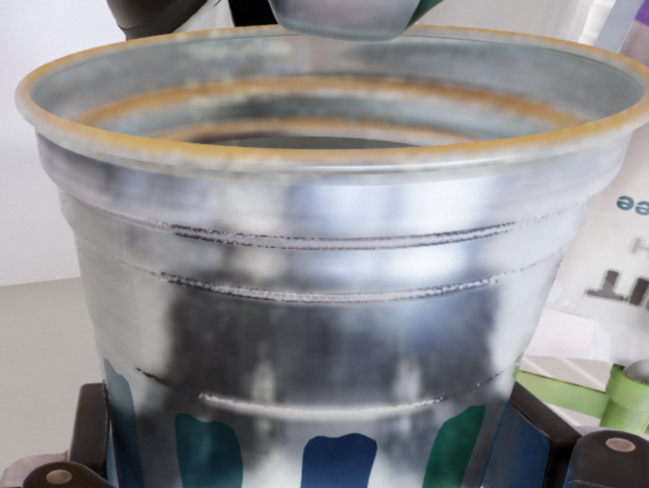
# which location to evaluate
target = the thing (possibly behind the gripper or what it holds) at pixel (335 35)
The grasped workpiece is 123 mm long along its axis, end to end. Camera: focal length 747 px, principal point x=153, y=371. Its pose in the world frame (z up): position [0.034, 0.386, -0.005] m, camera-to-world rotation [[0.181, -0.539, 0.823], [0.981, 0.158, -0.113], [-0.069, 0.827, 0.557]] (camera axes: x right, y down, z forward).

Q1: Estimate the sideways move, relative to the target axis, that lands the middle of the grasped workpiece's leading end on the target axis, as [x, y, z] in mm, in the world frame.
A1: [-6.4, 1.9, 0.0]

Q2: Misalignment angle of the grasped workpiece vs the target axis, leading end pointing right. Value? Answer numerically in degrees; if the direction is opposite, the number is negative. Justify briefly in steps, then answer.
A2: Leading end at x=316, y=65
50 mm back along its center line: x=296, y=337
If it were straight, that would be at x=267, y=333
The difference has a component of 29.2 px right
At about 5.16 px/mm, that's 29.2 / 5.16 = 5.7 mm
Its back end leans asin(5.7 / 50) = 7° that way, so its leading end points left
=> -7

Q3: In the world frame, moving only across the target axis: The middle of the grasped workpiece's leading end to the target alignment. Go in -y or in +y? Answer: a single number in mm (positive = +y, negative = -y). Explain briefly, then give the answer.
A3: Move right ≈ 2.1 mm, along [-0.04, 1.00, 0.00]
Move away from the camera ≈ -6.3 mm, along [1.00, 0.04, 0.00]
y: 2.1 × 1.0 + -6.3 × 0.04 = 1.8 mm
=> 1.8

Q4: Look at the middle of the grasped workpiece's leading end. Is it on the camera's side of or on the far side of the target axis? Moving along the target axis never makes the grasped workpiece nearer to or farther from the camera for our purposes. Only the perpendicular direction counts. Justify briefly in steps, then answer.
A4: Leading end at x=316, y=65, target at x=335, y=35
Gap along the axis ≈ 5.5 mm
Pushed straight on, it lands at x=323, y=27
Its miss has a component of 6.8 px away from the camera
Scale that way ≈ 1.07 px/mm
Offset = 6.8 / 1.07 = 6.4 mm
=> Far side

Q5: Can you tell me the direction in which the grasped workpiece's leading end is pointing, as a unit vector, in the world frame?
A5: [0.01, -0.11, -0.99]

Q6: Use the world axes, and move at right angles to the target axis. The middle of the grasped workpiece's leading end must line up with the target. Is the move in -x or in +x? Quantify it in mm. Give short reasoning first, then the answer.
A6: Move right ≈ 2.1 mm, along [-0.04, 1.00, 0.00]
Move away from the camera ≈ -6.3 mm, along [1.00, 0.04, 0.00]
x: 2.1 × -0.04 + -6.3 × 1.0 = -6.4 mm
=> -x, 6.4 mm

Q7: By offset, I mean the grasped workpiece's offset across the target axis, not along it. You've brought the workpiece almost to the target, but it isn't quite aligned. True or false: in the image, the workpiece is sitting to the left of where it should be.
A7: True

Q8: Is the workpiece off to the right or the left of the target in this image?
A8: The left

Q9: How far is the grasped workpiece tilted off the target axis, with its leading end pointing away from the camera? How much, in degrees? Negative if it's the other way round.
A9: 0

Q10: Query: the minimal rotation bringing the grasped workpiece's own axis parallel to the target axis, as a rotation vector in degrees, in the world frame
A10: [6, 0, 0]

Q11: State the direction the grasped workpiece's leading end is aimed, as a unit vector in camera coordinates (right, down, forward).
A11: [-0.04, -0.84, -0.53]

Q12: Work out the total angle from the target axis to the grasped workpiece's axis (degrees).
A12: 6°

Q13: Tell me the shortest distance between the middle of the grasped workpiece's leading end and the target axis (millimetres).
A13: 6.7 mm
